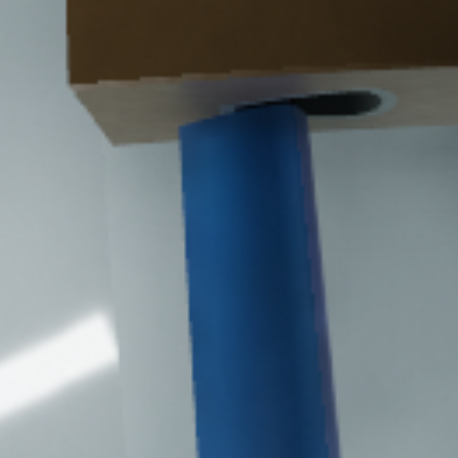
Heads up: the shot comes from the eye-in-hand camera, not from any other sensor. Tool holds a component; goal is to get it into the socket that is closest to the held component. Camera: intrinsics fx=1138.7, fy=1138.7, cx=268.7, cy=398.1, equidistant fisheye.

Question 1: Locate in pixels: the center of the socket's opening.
(308, 106)
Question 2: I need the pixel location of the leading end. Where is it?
(244, 126)
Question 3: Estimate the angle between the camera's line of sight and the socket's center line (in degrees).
75.2°
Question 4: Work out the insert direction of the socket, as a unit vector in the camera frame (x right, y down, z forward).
[-0.06, -1.00, 0.00]
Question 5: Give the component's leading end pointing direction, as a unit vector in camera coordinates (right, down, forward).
[-0.08, -0.96, 0.27]
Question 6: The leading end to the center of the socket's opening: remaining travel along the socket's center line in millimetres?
2 mm
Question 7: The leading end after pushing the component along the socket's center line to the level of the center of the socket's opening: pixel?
(243, 108)
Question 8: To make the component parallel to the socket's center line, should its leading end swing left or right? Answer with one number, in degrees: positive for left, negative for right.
-1.4
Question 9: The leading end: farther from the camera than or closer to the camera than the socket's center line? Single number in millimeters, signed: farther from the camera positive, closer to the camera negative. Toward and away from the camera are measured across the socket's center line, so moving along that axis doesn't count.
-1
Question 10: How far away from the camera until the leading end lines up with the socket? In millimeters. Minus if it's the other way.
1
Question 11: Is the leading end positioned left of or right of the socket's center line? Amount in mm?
Left, 7 mm
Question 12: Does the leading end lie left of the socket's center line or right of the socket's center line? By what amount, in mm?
Left, 7 mm
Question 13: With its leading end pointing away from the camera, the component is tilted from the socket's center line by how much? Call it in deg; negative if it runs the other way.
15.4
